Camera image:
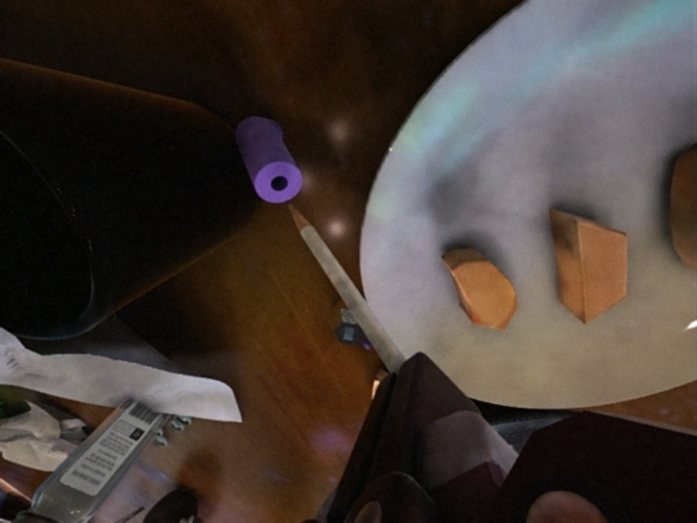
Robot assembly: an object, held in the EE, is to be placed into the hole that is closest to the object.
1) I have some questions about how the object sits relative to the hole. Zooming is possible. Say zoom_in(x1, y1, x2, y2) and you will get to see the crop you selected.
zoom_in(240, 140, 340, 240)
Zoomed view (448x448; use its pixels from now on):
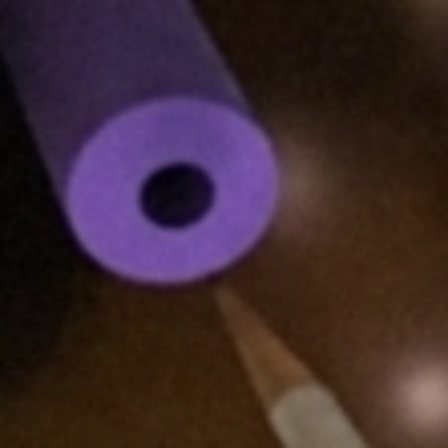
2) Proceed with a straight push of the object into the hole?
Not yet. Swing the object's rear end 6° left, pivoting on its leading end. Move the object 6 mm toward the camera. Then slide it straight in.
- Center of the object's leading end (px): (210, 274)
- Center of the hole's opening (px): (177, 197)
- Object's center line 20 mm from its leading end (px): (297, 404)
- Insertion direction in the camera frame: [-0.43, -0.75, 0.49]
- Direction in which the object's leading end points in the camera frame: [-0.52, -0.70, 0.49]
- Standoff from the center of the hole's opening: 5 mm
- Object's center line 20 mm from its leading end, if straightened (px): (278, 416)
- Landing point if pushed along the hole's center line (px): (196, 245)
